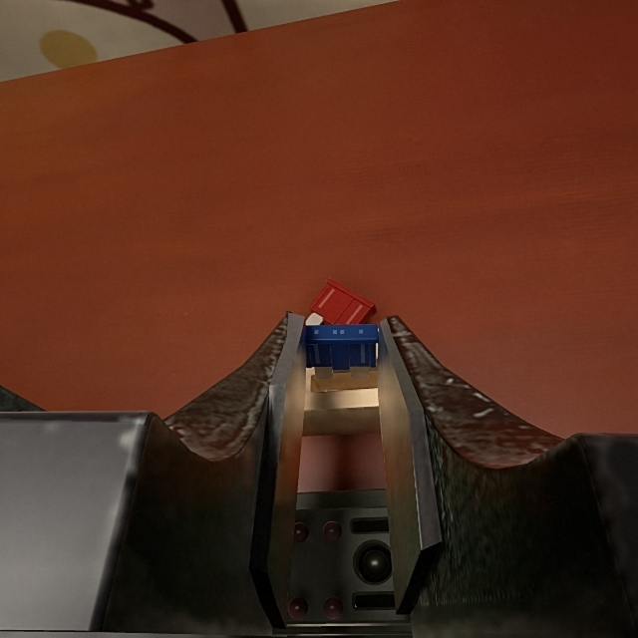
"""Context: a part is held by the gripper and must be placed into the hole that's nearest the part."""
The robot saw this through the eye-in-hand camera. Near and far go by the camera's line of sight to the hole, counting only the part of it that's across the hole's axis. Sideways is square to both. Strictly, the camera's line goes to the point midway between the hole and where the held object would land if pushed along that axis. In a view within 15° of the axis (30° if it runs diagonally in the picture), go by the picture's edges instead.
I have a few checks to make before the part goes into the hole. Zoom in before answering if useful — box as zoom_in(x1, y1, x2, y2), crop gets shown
zoom_in(280, 280, 420, 420)
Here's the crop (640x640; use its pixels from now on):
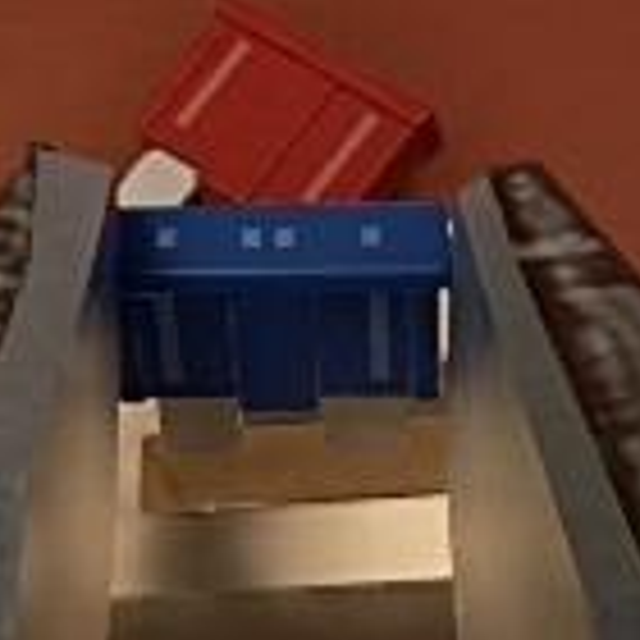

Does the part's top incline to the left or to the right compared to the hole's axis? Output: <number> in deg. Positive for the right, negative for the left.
11

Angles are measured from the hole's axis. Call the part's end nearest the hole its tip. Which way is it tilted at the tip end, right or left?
left

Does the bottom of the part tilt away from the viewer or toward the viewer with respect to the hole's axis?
toward

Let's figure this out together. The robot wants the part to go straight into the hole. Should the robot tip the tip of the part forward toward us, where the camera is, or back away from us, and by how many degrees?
Back away from us, 8 degrees.

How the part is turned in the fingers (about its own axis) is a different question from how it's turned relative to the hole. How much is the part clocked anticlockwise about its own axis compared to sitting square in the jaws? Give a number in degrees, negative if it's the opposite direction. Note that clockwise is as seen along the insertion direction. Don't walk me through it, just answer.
-1

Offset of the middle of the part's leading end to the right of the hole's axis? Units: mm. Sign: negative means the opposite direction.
-0.3
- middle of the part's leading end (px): [285, 449]
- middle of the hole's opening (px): [297, 464]
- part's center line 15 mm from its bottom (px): [272, 291]
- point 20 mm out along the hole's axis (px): [232, 320]
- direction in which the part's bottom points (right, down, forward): [0.07, 0.65, 0.76]
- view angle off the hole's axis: 25°
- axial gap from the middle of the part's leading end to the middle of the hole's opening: 2.3 mm
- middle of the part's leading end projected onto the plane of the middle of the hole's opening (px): [292, 464]
